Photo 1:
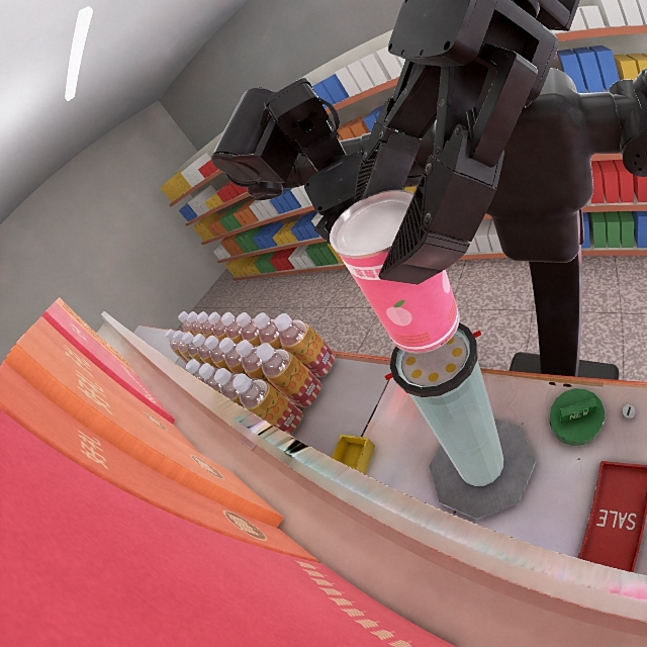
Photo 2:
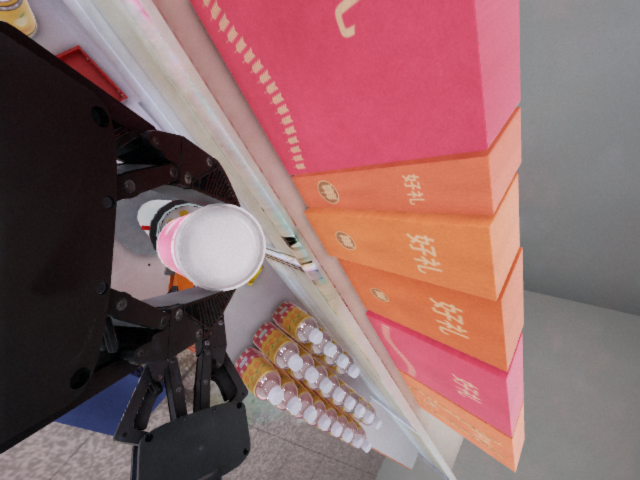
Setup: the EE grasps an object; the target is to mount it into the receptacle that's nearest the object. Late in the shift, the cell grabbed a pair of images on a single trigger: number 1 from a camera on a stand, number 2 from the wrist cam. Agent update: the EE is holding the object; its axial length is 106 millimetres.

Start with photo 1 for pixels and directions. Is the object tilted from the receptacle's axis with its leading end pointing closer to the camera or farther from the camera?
farther
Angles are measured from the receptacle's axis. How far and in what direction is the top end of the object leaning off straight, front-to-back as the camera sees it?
8° toward the camera
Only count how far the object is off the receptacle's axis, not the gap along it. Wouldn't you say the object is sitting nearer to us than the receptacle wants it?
No
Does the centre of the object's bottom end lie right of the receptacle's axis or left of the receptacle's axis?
right
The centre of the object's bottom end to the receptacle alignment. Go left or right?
left
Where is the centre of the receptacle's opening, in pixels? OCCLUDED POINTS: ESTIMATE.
[432, 353]
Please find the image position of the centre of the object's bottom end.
[423, 320]
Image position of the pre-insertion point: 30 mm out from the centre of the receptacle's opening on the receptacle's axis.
[421, 330]
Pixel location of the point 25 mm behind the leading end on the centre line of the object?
[414, 302]
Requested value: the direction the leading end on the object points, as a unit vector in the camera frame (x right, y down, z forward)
[0.47, 0.57, 0.67]
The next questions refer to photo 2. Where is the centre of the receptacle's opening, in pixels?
[191, 232]
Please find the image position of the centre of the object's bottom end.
[191, 245]
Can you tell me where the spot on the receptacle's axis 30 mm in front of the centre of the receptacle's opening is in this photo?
[198, 236]
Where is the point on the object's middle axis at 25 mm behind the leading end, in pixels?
[197, 245]
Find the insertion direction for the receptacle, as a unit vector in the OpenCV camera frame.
[-0.64, -0.13, 0.76]
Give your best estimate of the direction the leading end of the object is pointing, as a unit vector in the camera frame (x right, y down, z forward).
[-0.64, 0.00, 0.77]
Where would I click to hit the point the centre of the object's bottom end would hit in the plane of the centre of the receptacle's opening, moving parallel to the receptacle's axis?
[185, 241]
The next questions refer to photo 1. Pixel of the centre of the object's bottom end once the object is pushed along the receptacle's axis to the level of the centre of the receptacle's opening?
[433, 342]
